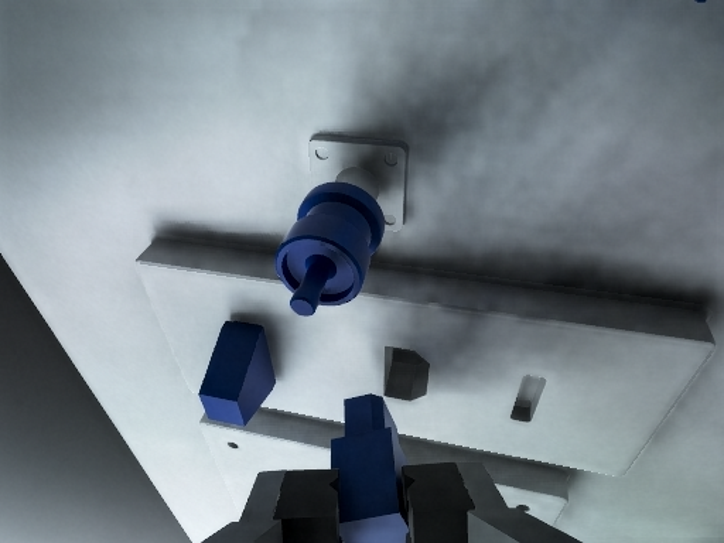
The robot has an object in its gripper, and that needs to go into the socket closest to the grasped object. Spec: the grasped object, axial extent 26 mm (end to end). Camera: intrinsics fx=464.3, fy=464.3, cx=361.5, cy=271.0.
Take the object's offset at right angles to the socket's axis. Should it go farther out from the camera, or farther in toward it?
Farther in toward the camera, 5.2 mm.
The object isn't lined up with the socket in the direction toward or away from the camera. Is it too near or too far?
Too far
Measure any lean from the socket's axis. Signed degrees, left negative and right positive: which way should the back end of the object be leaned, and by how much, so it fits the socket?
-15.1°
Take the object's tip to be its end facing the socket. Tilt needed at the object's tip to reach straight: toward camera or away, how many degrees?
Toward, 3.1°
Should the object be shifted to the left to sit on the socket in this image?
No
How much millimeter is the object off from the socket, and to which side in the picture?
5.0 mm to the left
